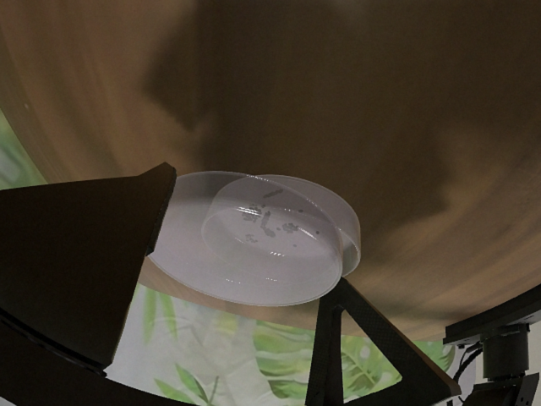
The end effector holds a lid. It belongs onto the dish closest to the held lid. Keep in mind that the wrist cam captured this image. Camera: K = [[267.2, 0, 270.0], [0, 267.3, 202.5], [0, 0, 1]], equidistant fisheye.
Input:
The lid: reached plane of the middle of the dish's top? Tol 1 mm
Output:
no

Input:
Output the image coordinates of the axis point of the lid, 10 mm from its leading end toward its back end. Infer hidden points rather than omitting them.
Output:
(236, 263)

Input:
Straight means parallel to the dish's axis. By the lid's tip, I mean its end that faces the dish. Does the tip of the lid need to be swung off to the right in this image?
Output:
Yes.

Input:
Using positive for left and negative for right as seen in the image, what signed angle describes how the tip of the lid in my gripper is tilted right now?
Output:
3°

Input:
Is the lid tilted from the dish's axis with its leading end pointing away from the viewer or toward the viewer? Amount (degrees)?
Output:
5° away

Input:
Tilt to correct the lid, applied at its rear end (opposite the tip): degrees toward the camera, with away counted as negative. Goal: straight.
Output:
-5°

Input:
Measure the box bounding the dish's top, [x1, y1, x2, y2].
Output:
[202, 205, 360, 283]

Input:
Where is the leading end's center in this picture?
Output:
(241, 245)

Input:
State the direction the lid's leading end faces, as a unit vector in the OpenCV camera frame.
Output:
[0.14, -0.75, 0.65]

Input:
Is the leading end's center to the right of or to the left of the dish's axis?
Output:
left

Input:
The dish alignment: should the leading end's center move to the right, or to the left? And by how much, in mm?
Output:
19.3 mm right

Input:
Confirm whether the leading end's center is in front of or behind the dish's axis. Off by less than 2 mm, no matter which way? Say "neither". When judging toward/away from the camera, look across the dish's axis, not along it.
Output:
in front

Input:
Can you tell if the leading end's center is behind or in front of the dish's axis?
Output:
in front

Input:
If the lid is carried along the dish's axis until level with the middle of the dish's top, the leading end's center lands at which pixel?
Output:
(246, 227)

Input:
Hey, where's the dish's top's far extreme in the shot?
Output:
(268, 279)

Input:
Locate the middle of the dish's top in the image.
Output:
(278, 254)
